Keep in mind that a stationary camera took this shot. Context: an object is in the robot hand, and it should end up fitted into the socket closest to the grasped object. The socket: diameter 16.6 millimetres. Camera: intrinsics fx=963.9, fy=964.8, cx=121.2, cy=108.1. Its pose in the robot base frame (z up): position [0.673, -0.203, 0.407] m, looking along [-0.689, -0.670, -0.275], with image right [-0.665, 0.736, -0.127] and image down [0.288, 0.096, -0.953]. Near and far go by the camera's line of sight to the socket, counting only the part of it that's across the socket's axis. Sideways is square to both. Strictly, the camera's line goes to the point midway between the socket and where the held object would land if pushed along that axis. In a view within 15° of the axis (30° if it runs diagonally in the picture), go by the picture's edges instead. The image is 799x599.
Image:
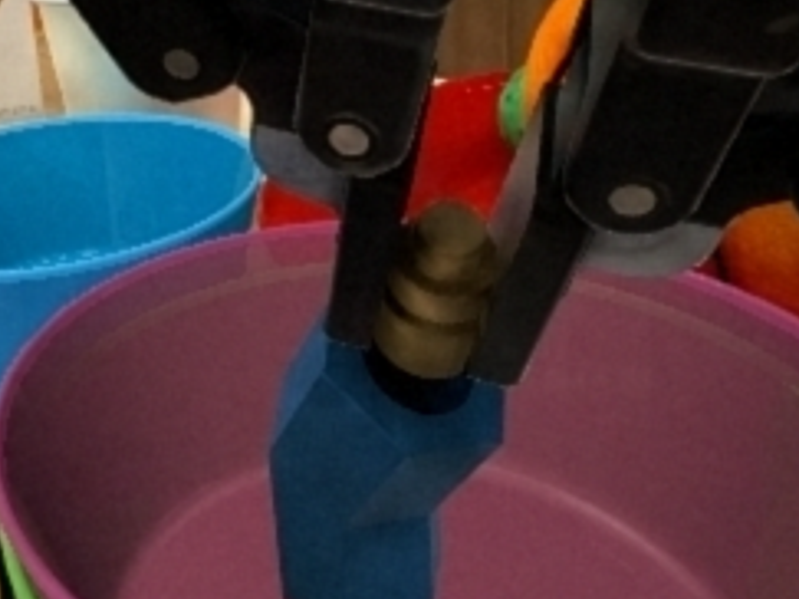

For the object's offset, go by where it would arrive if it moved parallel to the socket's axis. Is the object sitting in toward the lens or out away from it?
out

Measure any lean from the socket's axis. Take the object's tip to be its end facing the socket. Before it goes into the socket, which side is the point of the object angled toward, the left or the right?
It's angled toward the right.

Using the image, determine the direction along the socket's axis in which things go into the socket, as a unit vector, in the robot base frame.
[-0.17, -0.54, -0.83]

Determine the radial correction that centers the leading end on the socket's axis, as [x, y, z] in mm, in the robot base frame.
[1.5, 1.2, -1.1]

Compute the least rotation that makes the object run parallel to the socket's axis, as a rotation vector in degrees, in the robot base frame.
[-10, -9, 8]

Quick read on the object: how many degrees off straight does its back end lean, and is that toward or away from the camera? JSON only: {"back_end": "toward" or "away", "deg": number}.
{"back_end": "toward", "deg": 10.7}
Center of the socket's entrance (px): (417, 359)
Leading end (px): (426, 329)
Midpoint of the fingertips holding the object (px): (425, 307)
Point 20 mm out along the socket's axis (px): (478, 281)
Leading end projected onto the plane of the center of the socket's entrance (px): (413, 345)
